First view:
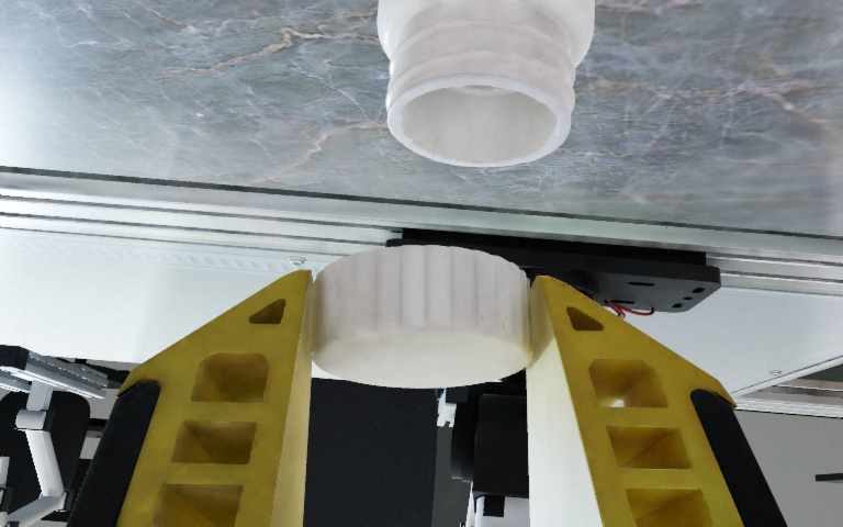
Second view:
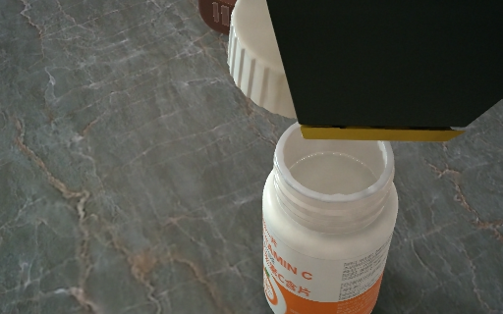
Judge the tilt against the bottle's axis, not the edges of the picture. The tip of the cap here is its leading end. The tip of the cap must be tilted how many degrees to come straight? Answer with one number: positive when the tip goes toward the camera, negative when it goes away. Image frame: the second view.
+3°
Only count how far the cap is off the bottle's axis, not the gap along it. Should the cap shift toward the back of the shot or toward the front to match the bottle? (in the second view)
Toward the front
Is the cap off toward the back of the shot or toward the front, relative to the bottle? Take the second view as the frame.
Toward the back
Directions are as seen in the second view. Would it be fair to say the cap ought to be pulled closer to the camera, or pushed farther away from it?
pulled
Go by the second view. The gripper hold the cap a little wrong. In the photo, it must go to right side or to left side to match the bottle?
Right side
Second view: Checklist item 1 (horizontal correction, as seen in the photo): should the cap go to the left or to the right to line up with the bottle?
Right
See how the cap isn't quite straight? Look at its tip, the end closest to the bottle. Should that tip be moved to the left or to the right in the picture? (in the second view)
Right
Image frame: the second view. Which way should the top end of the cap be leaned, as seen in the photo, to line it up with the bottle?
Left
